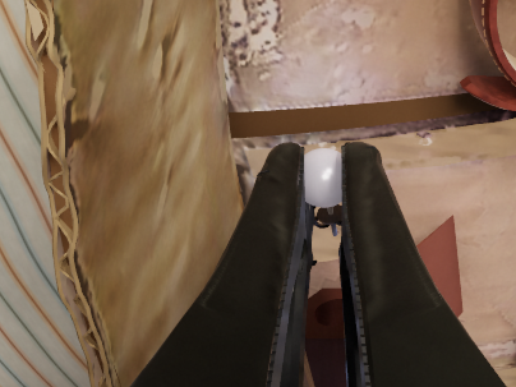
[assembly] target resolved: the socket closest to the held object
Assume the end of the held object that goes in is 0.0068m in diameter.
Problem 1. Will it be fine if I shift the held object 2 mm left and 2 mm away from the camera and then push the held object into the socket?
Not yet. Swing the held object's tail end 15 degrees away from the camera, pivoting on its leading end. Then make that move, and push it straight in.
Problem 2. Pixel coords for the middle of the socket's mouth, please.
(336, 312)
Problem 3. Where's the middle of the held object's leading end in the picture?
(335, 235)
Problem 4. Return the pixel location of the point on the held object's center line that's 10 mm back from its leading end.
(327, 193)
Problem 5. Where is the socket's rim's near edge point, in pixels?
(339, 325)
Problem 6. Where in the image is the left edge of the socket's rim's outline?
(313, 316)
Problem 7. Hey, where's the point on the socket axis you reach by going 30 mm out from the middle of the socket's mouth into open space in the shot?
(308, 172)
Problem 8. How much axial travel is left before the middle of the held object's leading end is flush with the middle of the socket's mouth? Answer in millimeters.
18 mm
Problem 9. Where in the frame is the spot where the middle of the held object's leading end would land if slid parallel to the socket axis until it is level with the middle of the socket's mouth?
(350, 314)
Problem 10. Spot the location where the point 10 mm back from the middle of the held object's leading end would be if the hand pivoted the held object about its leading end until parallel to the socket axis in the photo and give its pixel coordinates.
(325, 184)
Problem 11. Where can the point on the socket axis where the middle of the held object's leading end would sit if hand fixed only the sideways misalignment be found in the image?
(320, 233)
